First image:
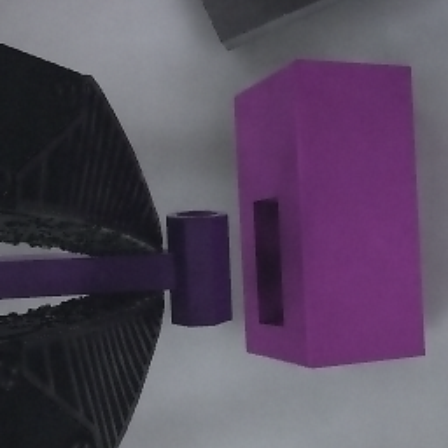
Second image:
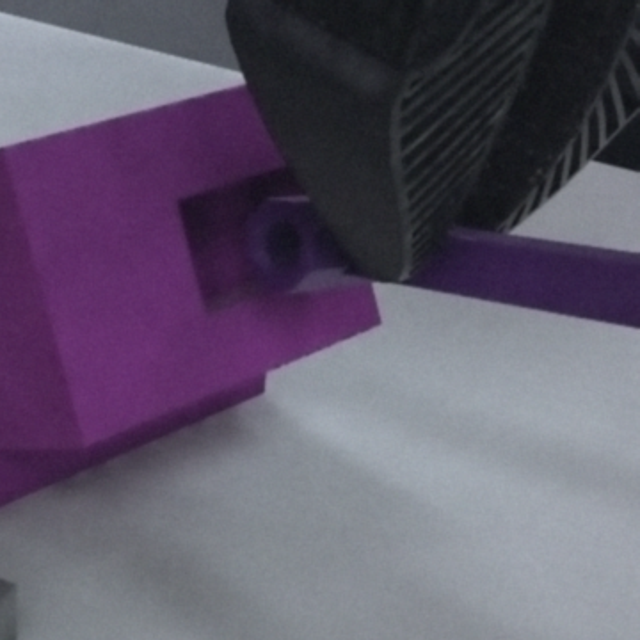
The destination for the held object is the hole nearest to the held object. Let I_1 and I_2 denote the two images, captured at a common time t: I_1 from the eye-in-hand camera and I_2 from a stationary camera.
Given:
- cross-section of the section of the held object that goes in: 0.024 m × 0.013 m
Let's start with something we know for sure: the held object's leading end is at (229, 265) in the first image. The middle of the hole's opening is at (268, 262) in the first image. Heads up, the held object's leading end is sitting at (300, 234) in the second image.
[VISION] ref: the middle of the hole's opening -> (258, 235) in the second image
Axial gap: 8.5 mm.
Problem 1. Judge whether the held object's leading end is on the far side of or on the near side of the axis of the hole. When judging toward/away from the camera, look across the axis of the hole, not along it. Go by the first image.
Far side
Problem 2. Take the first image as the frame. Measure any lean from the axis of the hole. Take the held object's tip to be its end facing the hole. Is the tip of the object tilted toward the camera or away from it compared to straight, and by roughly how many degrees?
Toward the camera, 14°
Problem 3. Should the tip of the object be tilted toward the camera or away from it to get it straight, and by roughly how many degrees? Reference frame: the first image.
Away from the camera, 14°
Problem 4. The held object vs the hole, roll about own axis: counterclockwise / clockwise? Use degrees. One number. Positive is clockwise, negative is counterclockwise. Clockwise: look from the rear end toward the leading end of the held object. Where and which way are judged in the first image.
10
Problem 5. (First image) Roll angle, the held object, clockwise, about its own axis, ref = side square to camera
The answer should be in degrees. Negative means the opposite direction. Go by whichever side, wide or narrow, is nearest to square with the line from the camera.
10
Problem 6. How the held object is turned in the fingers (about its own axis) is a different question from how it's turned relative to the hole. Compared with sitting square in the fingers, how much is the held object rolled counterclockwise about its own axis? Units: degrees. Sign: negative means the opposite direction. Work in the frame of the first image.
-11
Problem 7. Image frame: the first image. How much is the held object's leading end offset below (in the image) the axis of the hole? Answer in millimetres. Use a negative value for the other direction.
0.4
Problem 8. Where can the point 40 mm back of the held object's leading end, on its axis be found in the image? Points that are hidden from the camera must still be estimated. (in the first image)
(36, 275)
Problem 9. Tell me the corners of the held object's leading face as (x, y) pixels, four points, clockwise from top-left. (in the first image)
(226, 210), (228, 215), (232, 322), (231, 313)
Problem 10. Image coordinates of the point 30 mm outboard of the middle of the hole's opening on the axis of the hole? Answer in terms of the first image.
(130, 269)
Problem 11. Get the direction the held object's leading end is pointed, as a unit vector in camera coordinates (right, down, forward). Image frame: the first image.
[0.96, -0.04, 0.26]
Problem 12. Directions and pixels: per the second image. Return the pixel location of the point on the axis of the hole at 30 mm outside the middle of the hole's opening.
(406, 209)
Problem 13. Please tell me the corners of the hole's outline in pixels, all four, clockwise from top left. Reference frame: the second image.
(176, 200), (307, 159), (334, 267), (206, 315)
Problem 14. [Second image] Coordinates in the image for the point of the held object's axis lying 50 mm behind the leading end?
(596, 283)
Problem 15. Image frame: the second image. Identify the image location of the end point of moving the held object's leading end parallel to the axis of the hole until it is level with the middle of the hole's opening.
(261, 241)
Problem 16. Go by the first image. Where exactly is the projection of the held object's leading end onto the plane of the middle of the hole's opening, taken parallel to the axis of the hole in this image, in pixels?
(266, 263)
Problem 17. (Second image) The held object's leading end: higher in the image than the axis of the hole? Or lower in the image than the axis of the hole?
Lower
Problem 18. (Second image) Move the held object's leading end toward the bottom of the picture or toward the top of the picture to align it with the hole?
Up
